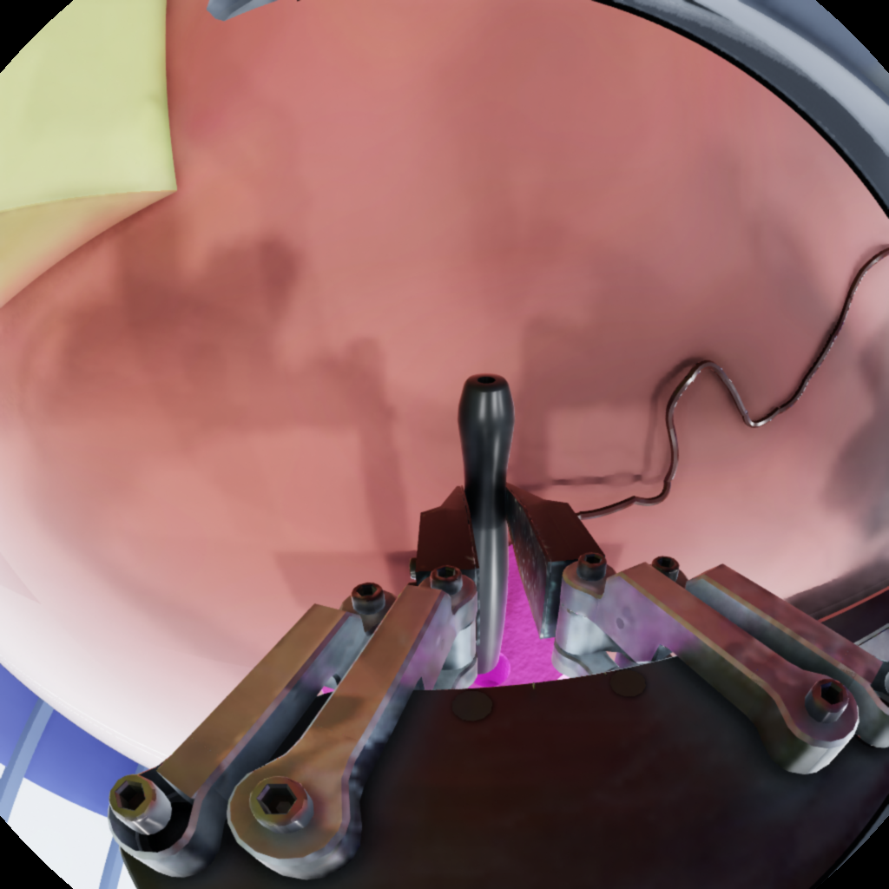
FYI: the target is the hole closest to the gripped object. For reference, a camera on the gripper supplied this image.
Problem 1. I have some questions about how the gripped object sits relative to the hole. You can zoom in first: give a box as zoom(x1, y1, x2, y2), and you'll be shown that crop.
zoom(400, 530, 590, 720)
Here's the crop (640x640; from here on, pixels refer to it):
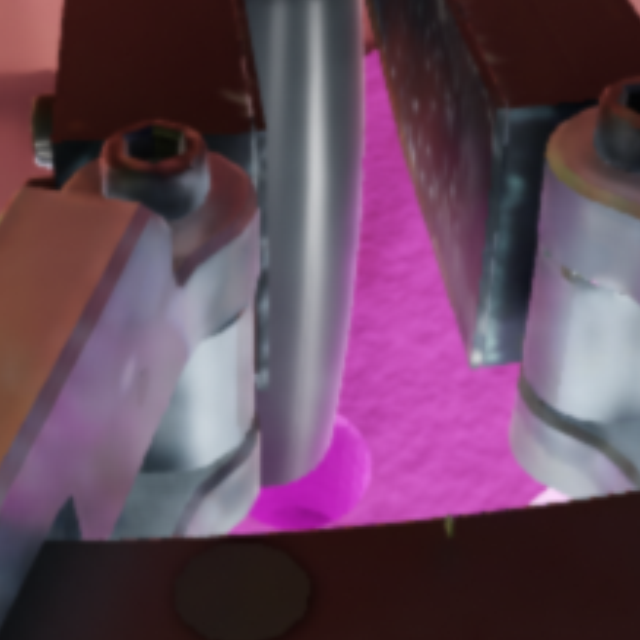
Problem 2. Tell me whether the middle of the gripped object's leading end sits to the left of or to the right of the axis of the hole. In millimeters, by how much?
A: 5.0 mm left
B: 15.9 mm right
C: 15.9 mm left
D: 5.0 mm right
A
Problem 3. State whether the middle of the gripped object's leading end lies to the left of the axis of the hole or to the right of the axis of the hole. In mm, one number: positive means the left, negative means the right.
5.0
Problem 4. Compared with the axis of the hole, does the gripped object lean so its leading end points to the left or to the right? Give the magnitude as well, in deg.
0 degrees
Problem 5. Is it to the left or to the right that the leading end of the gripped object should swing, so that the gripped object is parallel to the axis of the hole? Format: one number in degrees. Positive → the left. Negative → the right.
0
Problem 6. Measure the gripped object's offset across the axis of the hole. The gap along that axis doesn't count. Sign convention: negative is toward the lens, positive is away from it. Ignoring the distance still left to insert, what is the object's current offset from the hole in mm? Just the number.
3.8
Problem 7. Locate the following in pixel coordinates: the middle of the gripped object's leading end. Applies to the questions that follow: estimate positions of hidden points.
[265, 432]
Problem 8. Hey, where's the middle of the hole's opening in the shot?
[297, 465]
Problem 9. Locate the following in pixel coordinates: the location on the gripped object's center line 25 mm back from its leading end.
[268, 347]
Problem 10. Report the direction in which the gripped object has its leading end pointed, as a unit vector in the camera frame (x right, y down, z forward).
[0.05, 0.85, 0.52]
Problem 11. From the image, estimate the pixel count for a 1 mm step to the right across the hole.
6.8
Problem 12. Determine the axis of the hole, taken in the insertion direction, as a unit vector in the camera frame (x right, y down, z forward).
[0.05, 0.85, 0.52]
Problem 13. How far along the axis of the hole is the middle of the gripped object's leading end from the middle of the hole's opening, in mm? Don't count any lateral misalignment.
3.5 mm
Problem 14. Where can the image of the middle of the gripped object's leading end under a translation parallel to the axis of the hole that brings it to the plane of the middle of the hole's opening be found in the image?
[264, 442]
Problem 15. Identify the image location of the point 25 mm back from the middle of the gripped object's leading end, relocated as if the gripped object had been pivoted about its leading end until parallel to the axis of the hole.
[267, 347]
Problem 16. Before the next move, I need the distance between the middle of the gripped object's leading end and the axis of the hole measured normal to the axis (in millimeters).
6.3 mm
